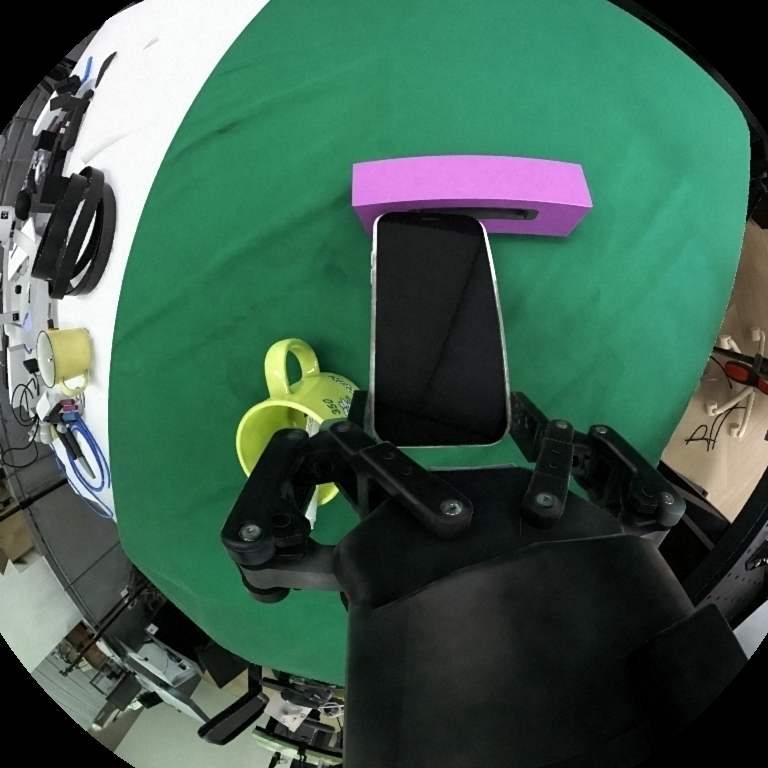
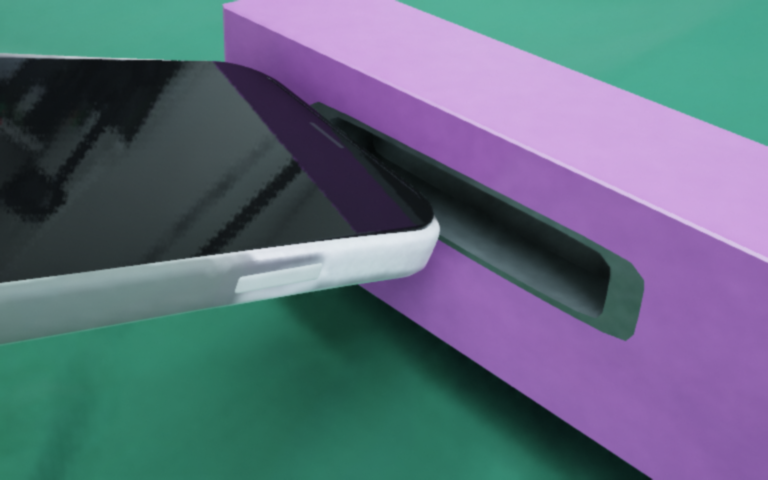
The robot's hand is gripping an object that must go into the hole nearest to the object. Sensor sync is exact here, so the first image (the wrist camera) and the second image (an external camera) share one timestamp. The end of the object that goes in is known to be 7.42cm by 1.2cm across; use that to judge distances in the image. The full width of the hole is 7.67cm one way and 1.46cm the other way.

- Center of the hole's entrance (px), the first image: (473, 213)
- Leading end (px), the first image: (429, 216)
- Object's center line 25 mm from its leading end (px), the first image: (431, 244)
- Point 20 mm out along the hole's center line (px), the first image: (476, 238)
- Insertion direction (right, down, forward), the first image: [-0.02, -1.00, -0.02]
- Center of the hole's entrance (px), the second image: (451, 208)
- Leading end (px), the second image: (344, 158)
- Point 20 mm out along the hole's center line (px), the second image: (376, 240)
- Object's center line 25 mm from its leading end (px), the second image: (252, 163)
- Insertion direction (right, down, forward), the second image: [0.74, -0.32, 0.59]
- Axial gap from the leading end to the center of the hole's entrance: 2.0 mm
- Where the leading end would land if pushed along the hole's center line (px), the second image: (350, 156)
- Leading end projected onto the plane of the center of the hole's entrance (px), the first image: (428, 214)

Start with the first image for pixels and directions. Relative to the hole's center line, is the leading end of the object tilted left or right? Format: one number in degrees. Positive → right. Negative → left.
-2

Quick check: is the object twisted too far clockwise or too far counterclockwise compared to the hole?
clockwise

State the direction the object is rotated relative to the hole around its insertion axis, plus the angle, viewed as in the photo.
clockwise, 9°

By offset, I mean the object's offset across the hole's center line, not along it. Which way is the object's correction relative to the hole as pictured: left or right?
Right

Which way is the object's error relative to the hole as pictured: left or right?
Left

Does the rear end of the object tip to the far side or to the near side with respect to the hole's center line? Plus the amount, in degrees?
Near side, 15°

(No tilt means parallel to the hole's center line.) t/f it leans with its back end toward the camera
true

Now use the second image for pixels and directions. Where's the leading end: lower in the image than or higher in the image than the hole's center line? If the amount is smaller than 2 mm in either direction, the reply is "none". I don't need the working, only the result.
Higher

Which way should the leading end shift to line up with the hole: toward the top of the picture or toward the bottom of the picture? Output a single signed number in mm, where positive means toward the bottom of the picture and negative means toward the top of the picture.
+17.6
